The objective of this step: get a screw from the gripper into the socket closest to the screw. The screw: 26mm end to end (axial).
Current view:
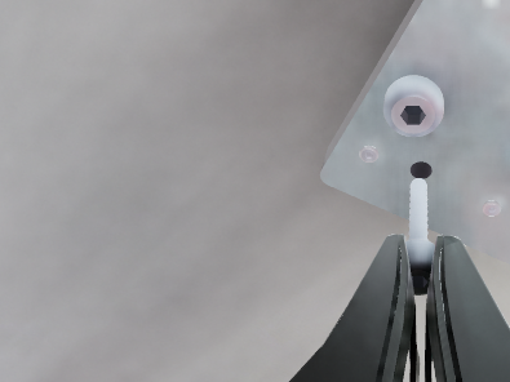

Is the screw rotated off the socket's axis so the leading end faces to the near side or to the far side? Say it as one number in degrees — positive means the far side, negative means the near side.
0

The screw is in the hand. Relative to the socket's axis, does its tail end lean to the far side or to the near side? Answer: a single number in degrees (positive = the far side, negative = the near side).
0

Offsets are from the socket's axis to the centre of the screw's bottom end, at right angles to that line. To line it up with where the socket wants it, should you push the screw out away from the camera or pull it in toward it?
Push out

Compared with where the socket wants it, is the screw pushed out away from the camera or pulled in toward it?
Pulled in
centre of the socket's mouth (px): (421, 170)
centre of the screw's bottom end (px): (418, 183)
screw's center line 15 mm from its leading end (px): (418, 236)
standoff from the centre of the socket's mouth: 7.1 mm
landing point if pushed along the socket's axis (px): (419, 163)
